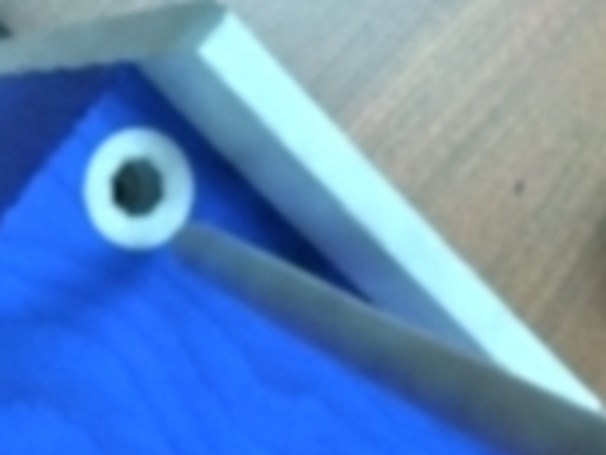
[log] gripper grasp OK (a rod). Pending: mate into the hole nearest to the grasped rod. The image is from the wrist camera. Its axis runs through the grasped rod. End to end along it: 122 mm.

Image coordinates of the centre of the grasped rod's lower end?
(179, 238)

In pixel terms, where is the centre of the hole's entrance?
(139, 188)

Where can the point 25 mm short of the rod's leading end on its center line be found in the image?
(250, 278)

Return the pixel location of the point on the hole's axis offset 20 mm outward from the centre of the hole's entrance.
(200, 195)

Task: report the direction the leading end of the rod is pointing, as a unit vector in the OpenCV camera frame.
[-0.62, -0.09, 0.78]

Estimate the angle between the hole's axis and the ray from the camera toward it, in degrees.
25

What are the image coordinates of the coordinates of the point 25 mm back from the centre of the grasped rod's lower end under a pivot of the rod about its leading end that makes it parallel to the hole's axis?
(264, 253)

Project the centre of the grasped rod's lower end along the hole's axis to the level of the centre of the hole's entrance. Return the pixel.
(165, 235)

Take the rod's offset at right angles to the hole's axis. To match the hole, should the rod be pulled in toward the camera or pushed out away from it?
Pulled in

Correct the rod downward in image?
No

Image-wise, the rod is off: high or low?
Low

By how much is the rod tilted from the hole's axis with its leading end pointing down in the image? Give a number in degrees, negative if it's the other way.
-8

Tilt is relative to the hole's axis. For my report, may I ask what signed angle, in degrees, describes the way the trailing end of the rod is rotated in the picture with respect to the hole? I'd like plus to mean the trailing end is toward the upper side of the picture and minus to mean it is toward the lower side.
-8°

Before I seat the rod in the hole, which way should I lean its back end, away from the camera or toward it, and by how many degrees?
Away from the camera, by 4 degrees.
